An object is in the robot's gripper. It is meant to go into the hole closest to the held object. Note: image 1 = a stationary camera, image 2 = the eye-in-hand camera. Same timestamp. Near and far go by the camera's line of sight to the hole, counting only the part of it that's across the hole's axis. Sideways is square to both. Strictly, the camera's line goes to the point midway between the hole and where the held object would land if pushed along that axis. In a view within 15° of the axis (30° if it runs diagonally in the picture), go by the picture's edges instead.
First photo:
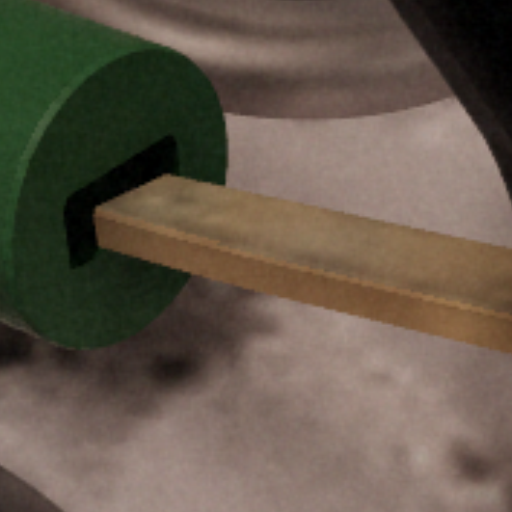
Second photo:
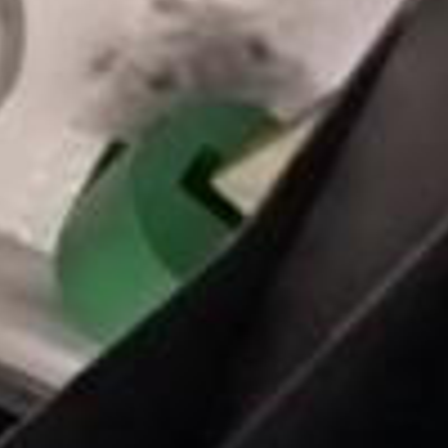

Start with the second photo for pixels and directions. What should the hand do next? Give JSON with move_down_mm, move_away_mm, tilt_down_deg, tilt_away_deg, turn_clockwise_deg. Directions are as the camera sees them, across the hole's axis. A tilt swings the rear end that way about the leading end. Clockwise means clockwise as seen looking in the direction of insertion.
{"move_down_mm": -0.4, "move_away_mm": -0.1, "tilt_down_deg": -3, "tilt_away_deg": 8, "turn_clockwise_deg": -6}
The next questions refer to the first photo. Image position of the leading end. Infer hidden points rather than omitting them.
(134, 208)
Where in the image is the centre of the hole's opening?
(123, 200)
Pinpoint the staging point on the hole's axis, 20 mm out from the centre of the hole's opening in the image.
(349, 289)
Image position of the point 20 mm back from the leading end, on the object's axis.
(353, 261)
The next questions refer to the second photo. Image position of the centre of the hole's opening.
(235, 199)
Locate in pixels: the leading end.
(244, 197)
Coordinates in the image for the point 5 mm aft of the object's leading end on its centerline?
(264, 186)
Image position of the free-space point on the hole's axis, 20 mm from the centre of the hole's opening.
(337, 122)
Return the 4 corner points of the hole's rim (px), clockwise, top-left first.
(205, 142), (293, 213), (267, 257), (176, 184)
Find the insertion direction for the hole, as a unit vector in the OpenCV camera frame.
[-0.43, 0.43, 0.79]
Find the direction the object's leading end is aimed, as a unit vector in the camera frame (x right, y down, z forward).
[-0.37, 0.32, 0.87]
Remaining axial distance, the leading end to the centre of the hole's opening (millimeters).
1.4 mm
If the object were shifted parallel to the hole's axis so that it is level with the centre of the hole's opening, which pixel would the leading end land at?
(238, 201)
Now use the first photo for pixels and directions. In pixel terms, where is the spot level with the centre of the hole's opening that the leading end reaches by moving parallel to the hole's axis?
(119, 203)
